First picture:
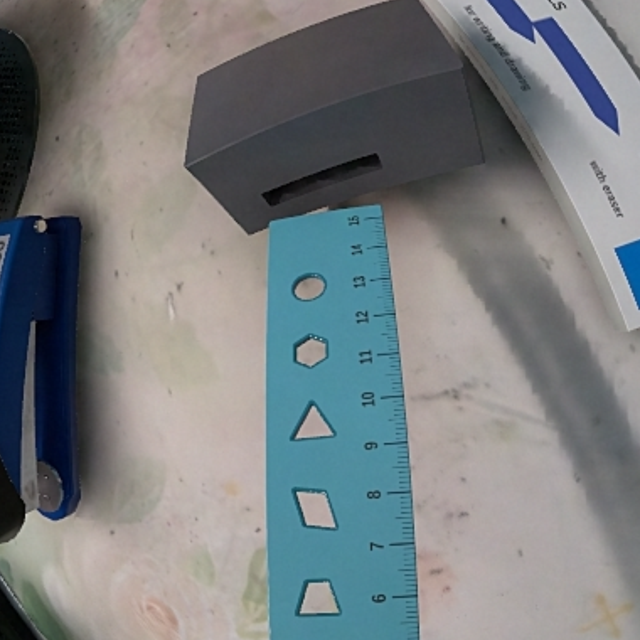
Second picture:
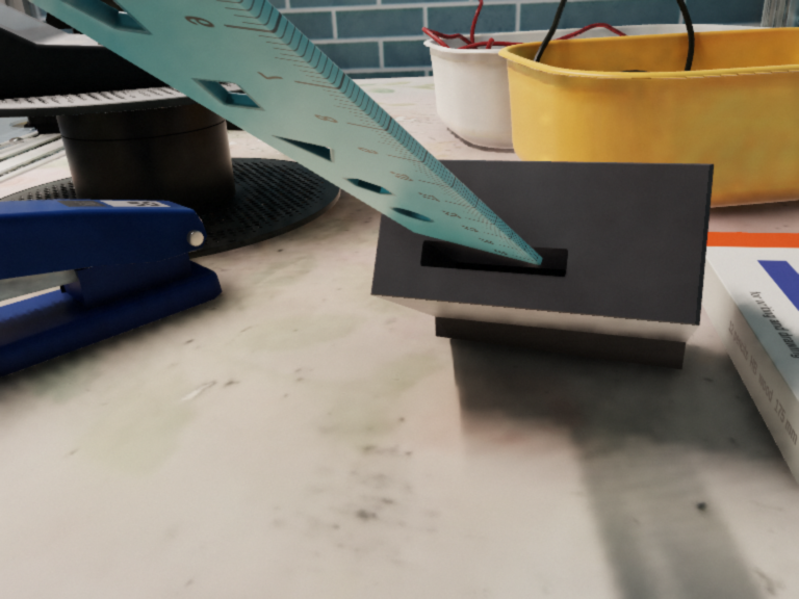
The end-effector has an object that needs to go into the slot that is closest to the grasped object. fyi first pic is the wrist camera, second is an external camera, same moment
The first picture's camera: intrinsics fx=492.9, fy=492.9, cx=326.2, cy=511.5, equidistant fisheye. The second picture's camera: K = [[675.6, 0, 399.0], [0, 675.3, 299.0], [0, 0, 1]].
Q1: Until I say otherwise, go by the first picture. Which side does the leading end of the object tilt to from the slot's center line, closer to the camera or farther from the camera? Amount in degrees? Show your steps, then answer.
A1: Leading end at x=324, y=213
50 mm back along its center line: x=332, y=382
If it were straight, that would be at x=347, y=380
The difference has a component of 1.0 px farther from the camera
At about 2.03 px/mm, that's 1.0 / 2.03 = 0.5 mm
Its back end leans asin(0.5 / 50) = 1° that way, so its leading end points closer to the camera
Final answer: 1° closer
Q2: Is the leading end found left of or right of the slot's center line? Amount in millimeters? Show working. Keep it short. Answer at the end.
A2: Leading end at x=324, y=213, slot at x=321, y=179
Gap along the axis ≈ 14.2 mm
Pushed straight in, it lands at x=320, y=179
Its miss has a component of 1.1 px left
Scale that way ≈ 3.67 px/mm
Offset = 1.1 / 3.67 = 0.3 mm
Final answer: 0.3 mm left
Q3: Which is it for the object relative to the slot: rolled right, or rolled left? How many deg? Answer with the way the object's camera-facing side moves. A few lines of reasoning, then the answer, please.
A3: Across its leading end, its midline runs from x=269, y=222 to x=381, y=205
Matched to the slot, that would run from x=273, y=229 to x=379, y=198
So it's rolled about 11° right
Final answer: 11° right
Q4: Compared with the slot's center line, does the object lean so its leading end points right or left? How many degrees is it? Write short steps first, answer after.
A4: Leading end at x=324, y=213
50 mm back along its center line: x=332, y=382
If it were straight, that would be at x=347, y=380
The difference has a component of 14.6 px left
At about 4.74 px/mm, that's 14.6 / 4.74 = 3.1 mm
Its back end leans asin(3.1 / 50) = 4° that way, so its leading end points right
Final answer: 4° right
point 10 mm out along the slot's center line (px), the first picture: x=324, y=202
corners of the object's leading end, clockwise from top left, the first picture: x=268, y=220, x=381, y=203, x=382, y=207, x=270, y=224
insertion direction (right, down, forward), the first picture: [-0.10, -0.98, 0.19]
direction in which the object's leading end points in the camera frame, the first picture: [-0.03, -0.98, 0.17]
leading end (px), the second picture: x=475, y=244
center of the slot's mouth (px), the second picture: x=491, y=257
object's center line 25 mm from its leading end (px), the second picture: x=434, y=215
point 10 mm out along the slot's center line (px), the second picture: x=481, y=249
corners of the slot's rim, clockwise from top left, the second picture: x=423, y=240, x=568, y=249, x=565, y=277, x=420, y=266
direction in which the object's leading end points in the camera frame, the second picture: [0.40, 0.14, 0.91]
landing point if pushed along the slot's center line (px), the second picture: x=490, y=257
